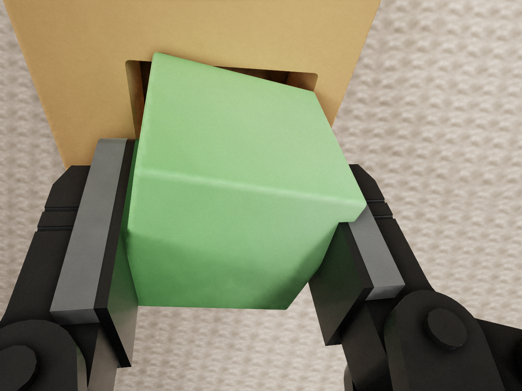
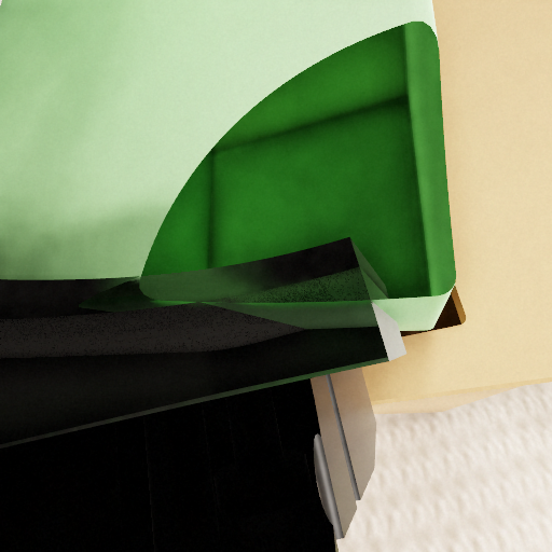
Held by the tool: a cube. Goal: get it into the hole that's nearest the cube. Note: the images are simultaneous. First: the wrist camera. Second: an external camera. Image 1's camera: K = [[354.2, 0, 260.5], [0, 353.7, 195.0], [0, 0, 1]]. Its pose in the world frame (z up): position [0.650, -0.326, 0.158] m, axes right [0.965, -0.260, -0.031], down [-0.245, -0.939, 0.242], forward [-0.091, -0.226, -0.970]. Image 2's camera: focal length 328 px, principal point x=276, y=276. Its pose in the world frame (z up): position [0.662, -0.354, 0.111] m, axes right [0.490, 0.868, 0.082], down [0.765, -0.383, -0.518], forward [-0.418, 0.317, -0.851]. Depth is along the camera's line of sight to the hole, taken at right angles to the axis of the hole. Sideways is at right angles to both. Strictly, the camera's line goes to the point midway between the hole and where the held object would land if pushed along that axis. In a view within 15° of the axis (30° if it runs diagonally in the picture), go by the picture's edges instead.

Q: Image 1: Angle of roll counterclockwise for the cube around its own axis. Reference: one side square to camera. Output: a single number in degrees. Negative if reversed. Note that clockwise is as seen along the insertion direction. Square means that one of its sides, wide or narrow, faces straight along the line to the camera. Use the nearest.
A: -19
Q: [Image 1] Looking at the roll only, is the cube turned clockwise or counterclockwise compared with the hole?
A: clockwise
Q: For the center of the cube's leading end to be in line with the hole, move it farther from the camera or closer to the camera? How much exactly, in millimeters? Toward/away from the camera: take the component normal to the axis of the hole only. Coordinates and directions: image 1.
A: 2 mm farther
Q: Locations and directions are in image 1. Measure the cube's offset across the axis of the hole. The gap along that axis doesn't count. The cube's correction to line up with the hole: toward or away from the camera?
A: Away
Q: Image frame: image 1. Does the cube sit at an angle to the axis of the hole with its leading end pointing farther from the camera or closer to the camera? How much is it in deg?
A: 4° farther
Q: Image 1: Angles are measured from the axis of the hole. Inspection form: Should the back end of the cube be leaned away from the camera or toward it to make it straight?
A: The back end should be leaned 4° away from the camera.
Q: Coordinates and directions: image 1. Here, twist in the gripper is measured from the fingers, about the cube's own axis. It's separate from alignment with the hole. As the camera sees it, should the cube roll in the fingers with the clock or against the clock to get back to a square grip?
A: against the clock
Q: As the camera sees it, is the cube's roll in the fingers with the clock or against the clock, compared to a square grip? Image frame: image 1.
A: with the clock
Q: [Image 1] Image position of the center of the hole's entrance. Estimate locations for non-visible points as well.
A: x=220, y=140
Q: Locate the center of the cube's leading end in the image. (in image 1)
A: x=220, y=138
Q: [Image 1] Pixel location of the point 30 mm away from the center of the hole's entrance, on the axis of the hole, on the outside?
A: x=229, y=239
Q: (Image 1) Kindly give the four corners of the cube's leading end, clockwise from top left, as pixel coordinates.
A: x=153, y=49, x=315, y=90, x=264, y=197, x=136, y=180
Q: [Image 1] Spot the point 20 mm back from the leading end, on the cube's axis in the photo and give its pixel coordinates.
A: x=225, y=196
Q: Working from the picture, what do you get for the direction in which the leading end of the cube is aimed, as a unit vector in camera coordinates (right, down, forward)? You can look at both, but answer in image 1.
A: [-0.14, -0.71, 0.69]
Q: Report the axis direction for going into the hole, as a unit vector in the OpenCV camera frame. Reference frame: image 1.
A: [-0.13, -0.76, 0.63]
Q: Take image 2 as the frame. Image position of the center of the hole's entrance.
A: x=294, y=232
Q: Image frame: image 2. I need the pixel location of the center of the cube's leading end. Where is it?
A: x=301, y=223
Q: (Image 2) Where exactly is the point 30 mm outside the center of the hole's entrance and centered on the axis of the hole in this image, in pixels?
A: x=158, y=138
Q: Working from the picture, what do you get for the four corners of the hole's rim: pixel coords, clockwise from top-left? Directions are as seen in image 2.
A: x=190, y=178, x=381, y=76, x=468, y=323, x=214, y=375
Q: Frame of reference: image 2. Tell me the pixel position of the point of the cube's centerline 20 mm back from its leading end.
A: x=242, y=159
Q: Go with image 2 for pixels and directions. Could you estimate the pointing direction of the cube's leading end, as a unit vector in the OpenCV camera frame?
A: [0.40, 0.20, 0.89]
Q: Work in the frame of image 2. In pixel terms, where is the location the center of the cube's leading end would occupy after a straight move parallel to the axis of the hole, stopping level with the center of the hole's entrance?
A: x=305, y=226
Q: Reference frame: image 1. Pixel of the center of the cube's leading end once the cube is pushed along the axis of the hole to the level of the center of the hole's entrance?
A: x=219, y=133
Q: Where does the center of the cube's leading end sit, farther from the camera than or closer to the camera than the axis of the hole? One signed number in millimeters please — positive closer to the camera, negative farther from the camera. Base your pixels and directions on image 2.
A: 1
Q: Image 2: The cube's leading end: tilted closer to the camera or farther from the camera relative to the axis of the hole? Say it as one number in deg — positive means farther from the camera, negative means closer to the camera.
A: 2
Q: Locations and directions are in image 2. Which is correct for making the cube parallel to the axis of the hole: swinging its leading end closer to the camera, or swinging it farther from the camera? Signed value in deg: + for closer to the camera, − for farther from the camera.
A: 2
